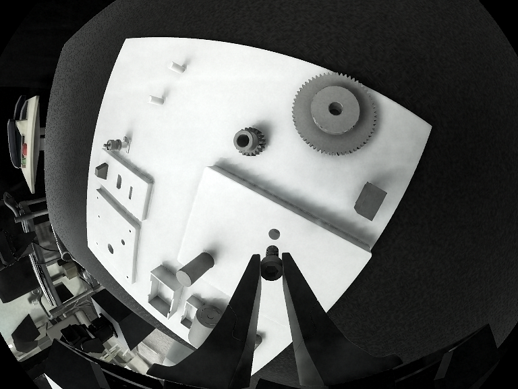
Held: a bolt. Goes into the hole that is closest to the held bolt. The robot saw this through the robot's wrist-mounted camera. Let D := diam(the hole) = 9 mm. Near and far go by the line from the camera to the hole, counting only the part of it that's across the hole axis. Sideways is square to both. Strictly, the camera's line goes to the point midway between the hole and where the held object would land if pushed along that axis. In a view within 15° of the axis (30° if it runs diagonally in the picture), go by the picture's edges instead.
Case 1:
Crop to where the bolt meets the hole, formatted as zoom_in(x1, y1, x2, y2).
zoom_in(230, 210, 330, 310)
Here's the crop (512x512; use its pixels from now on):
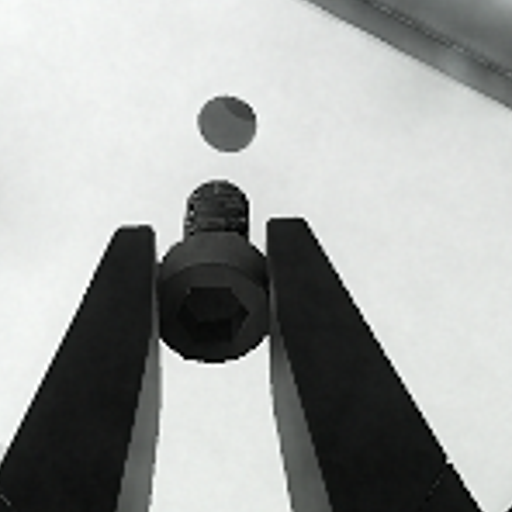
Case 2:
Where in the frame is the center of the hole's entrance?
[227, 124]
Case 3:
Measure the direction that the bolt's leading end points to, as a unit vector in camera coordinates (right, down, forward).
[0.08, -0.14, 0.99]
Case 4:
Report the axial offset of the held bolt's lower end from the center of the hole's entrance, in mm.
22.4 mm
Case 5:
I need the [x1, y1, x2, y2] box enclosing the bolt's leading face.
[186, 178, 249, 235]
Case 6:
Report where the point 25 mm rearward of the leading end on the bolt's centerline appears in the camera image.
[213, 300]
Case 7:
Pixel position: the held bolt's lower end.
[217, 207]
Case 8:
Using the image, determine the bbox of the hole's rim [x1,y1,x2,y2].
[198, 95, 257, 151]
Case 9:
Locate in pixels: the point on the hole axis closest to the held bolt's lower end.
[186, 184]
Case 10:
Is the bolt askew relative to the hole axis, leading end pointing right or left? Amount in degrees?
Left, 10.7 degrees
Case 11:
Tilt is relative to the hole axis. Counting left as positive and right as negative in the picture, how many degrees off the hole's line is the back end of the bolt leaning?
-10.7°
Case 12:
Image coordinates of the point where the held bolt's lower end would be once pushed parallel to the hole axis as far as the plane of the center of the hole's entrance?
[254, 144]
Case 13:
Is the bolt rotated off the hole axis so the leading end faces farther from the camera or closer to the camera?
Farther
